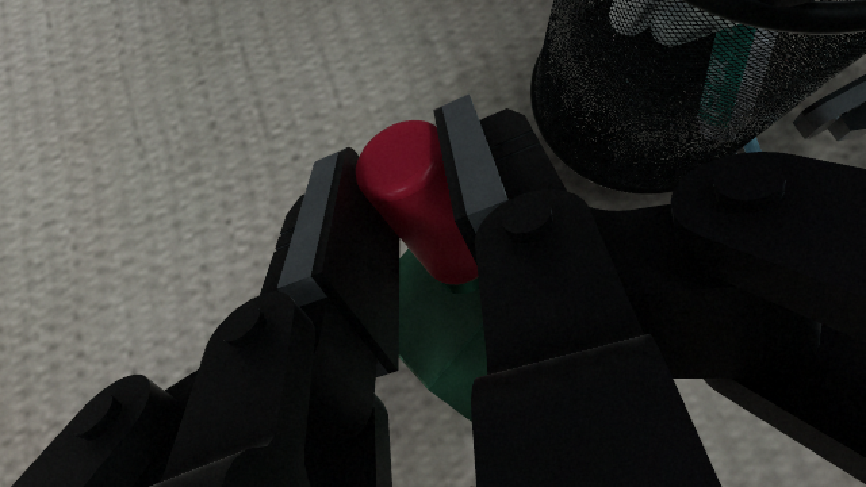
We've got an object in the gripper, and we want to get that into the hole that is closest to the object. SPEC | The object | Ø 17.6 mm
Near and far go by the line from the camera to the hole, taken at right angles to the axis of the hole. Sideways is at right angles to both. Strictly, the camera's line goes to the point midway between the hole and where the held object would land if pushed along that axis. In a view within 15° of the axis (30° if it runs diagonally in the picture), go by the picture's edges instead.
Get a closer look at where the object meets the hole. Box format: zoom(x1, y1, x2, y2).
zoom(300, 80, 550, 330)
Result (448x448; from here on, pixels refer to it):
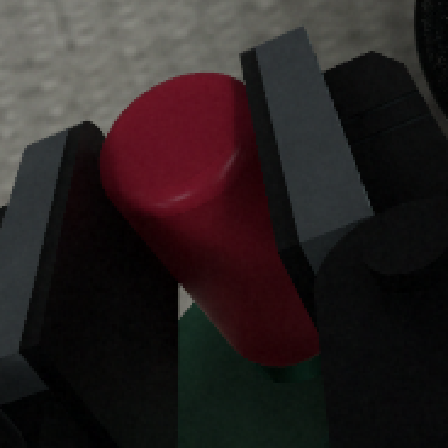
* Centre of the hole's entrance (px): x=308, y=323
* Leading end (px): x=290, y=309
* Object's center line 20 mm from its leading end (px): x=230, y=219
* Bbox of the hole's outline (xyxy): [248, 268, 371, 382]
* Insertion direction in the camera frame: [0.55, 0.59, 0.60]
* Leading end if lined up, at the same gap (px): x=288, y=300
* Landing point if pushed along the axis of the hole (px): x=311, y=331
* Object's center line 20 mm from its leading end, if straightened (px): x=200, y=208
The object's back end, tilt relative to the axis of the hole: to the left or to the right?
Right
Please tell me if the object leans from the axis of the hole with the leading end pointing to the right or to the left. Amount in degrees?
5 degrees left
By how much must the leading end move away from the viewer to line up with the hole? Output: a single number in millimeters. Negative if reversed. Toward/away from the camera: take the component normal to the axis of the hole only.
1.6
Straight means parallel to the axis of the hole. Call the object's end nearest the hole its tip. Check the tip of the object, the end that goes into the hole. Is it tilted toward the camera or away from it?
Away from it
